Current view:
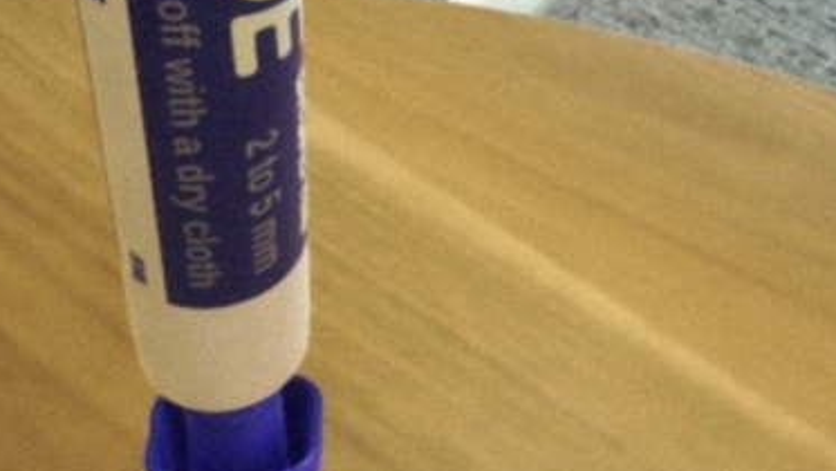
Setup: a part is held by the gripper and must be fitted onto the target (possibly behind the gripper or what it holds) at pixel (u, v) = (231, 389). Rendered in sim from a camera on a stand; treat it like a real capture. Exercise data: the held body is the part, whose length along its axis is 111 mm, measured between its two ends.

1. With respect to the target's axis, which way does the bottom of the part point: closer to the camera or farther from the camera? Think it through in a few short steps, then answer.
If it were straight, the part would be seen about 44° from end-on
It's seen about 35° from end-on
Its top leans 44 - 35 = 9° closer to the camera, so its bottom points farther from the camera
Final answer: Farther
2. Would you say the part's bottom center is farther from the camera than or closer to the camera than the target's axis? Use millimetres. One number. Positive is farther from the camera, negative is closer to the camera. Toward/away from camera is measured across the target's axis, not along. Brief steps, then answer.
Bottom at (224, 339), target at (231, 389)
Gap along the axis ≈ 7.8 mm
Pushed straight on, it lands at (229, 391)
Its miss has a component of 2.3 px closer to the camera
Scale that way ≈ 7.23 px/mm
Offset = 2.3 / 7.23 = 0.3 mm
Final answer: -0.3
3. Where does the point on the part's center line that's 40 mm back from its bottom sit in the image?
(198, 65)
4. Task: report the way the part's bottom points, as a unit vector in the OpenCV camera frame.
[-0.12, 0.74, 0.66]
